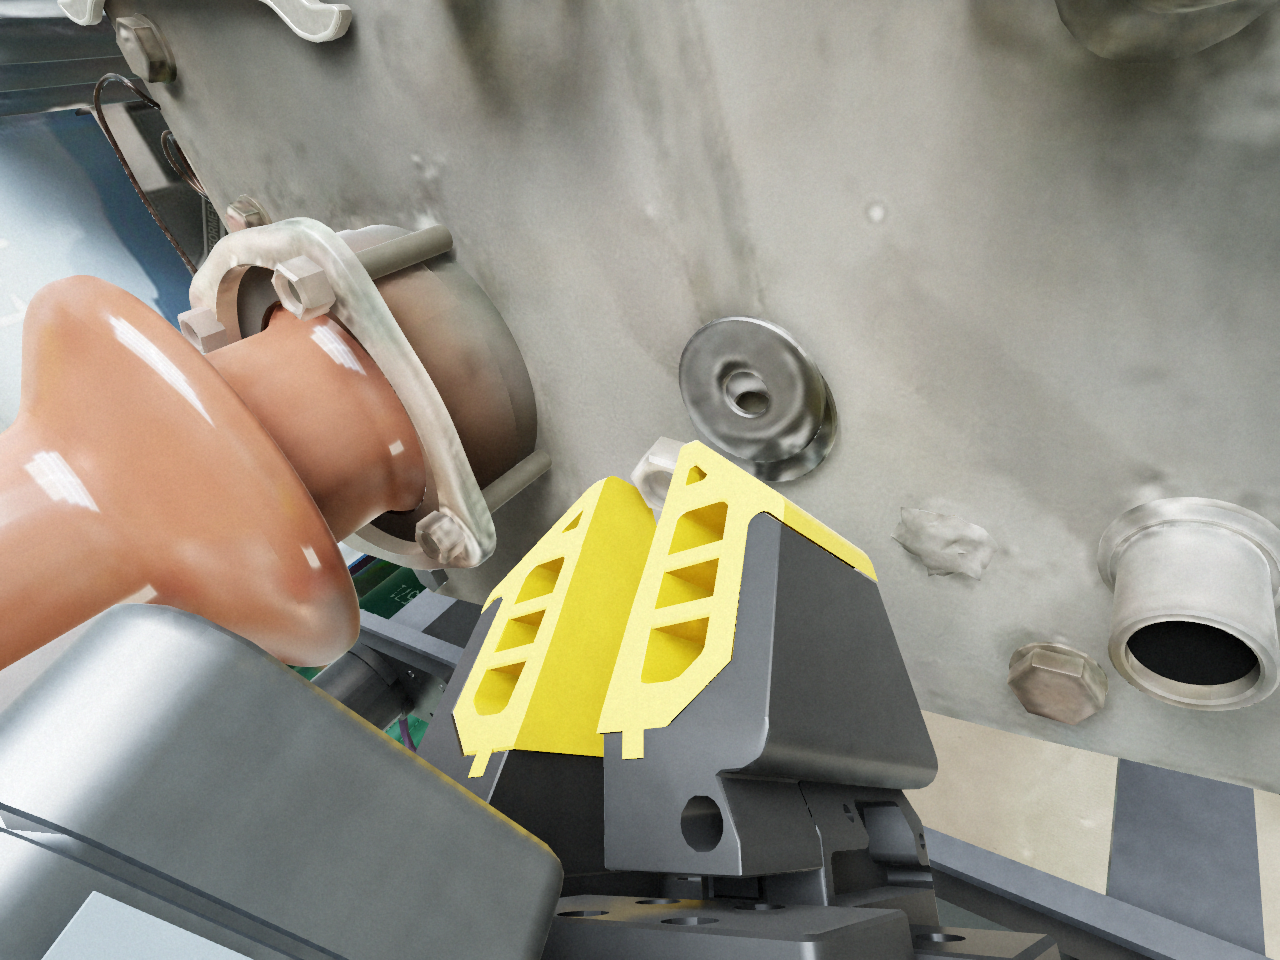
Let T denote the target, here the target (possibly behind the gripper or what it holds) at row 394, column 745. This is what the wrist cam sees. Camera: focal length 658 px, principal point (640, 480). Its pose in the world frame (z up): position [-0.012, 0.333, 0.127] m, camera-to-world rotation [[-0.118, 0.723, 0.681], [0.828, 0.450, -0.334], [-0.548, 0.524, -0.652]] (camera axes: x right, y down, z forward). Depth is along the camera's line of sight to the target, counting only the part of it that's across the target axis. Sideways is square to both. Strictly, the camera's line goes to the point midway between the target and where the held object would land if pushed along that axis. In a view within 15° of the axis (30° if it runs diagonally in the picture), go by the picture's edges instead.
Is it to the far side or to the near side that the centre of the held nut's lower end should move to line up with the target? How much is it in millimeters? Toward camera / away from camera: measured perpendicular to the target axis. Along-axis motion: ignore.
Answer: 7.6 mm to the far side

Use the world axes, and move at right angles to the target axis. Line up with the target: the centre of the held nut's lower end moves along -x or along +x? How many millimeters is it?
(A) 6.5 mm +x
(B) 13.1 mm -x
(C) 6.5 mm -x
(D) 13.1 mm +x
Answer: A

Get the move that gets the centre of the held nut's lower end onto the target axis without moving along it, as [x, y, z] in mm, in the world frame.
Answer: [6.5, -4.2, 0.0]

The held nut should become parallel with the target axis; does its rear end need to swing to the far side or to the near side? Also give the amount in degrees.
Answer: 2° to the far side

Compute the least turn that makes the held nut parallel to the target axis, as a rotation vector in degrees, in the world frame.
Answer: [10, -3, 0]

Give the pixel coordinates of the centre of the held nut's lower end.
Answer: (678, 468)

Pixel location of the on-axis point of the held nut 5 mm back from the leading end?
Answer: (670, 482)

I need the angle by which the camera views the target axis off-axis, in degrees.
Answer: 38

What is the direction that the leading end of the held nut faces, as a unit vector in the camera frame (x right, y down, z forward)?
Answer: [0.40, -0.63, 0.67]

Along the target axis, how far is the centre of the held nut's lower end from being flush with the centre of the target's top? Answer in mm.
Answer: 45.0 mm

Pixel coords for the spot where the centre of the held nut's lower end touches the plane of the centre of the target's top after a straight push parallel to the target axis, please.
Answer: (765, 381)

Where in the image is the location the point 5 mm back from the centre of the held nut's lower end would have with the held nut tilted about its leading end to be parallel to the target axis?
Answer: (666, 480)
